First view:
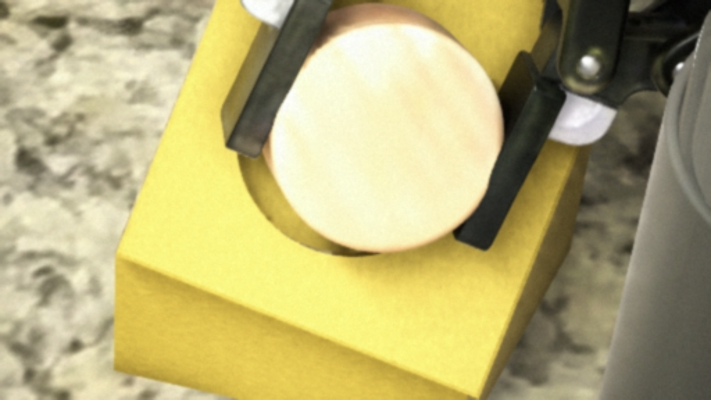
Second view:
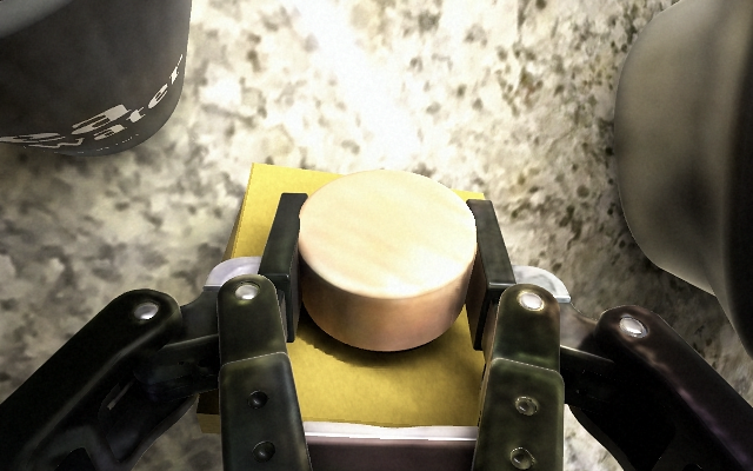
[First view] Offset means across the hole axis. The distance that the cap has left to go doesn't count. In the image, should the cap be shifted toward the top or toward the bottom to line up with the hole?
Toward the bottom
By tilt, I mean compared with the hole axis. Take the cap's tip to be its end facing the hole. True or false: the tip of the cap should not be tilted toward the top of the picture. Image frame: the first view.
True
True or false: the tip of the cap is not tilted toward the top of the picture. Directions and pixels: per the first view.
False
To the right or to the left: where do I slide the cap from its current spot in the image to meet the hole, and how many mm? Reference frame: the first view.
To the left, 3 mm
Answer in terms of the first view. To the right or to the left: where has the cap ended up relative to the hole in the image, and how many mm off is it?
To the right, 3 mm
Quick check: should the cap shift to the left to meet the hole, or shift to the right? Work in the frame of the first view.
It should shift to the left.
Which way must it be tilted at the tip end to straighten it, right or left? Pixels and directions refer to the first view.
right
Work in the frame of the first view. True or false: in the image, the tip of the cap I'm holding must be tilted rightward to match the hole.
True
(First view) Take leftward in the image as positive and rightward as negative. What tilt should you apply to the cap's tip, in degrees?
-4°
